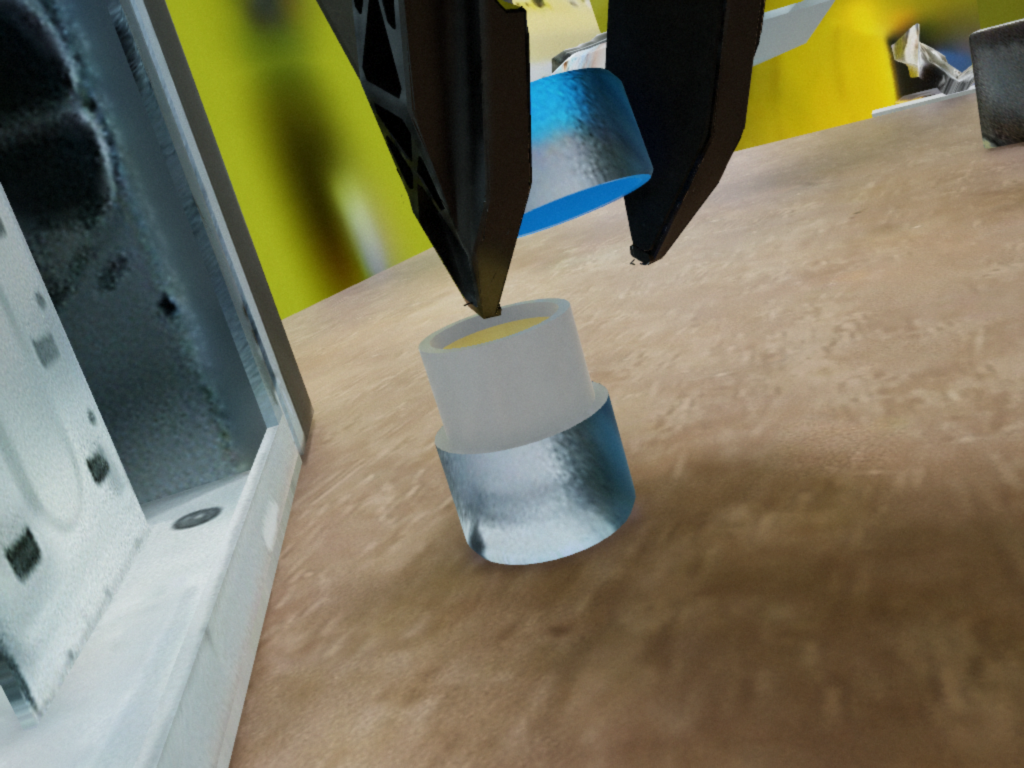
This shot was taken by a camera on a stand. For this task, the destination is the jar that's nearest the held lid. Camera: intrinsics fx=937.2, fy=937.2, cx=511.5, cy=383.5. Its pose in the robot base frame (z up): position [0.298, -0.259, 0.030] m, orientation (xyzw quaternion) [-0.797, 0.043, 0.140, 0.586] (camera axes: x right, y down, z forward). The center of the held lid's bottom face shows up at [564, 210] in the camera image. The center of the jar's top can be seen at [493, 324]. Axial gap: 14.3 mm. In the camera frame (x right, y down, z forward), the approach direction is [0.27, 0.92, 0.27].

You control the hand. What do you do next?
Swing the held lid's top 4° right and 15° towards the camera, pivoting on its bottom. Shift the held lid 17 mm left and 8 mm towards the camera. Then push it straight on.

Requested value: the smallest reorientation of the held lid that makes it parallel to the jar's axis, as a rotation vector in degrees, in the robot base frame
[14, 6, 0]

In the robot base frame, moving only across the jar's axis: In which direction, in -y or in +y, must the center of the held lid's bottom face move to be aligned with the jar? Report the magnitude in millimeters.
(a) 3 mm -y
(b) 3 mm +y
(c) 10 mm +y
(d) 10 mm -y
d

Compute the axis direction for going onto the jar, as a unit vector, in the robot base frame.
[0.00, 0.00, -1.00]

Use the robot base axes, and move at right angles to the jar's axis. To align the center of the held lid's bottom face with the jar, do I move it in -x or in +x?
-x
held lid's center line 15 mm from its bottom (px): [534, 129]
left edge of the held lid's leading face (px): [474, 244]
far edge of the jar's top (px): [493, 308]
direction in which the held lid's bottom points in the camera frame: [0.34, 0.94, 0.02]
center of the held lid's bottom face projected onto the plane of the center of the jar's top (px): [585, 289]
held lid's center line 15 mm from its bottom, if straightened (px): [541, 124]
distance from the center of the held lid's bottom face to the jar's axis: 19 mm
